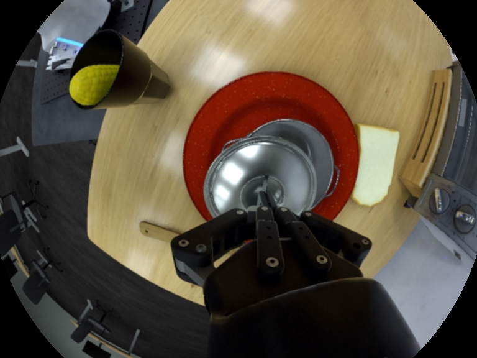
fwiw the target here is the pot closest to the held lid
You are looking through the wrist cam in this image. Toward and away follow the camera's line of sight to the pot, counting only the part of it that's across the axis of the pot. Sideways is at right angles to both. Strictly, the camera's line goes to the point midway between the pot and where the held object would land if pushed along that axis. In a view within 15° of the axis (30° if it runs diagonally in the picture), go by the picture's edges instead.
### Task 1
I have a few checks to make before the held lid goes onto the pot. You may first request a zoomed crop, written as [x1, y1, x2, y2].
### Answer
[110, 10, 400, 300]
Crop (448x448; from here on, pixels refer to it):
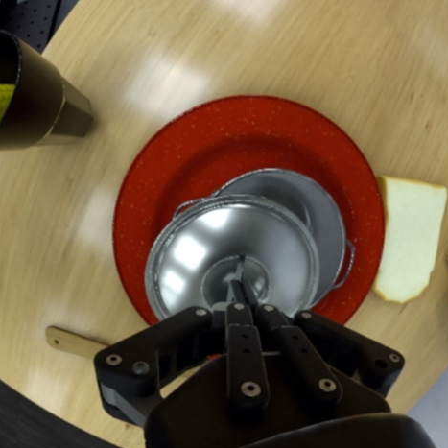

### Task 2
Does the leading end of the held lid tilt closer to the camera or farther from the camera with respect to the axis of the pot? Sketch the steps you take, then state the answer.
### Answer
If it were straight, the held lid would be seen about 24° from end-on
It's seen about 30° from end-on
Its back end leans 30 - 24 = 6° farther from the camera, so its leading end points closer to the camera
Answer: Closer

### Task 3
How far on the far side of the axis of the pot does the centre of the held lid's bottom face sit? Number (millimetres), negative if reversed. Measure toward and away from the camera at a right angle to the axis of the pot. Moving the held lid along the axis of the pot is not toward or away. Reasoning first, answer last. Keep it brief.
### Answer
Leading end at [234, 281], pot at [273, 253]
Gap along the axis ≈ 11.3 mm
Pushed straight on, it lands at [233, 275]
Its miss has a component of 0.3 px farther from the camera
Scale that way ≈ 1.28 px/mm
Offset = 0.3 / 1.28 = 0.2 mm
Answer: +0.2

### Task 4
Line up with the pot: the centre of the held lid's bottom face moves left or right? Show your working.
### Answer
Leading end at [234, 281], pot at [273, 253]
Gap along the axis ≈ 11.3 mm
Pushed straight on, it lands at [233, 275]
Its miss has a component of 46.5 px left
Scale that way ≈ 1.38 px/mm
Offset = 46.5 / 1.38 = 33.7 mm
Answer: Right

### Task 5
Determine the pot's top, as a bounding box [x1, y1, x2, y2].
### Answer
[189, 168, 346, 325]

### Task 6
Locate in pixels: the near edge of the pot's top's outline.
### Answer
[233, 177]

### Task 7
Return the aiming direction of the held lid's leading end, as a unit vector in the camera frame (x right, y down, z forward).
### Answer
[-0.01, -0.41, 0.91]
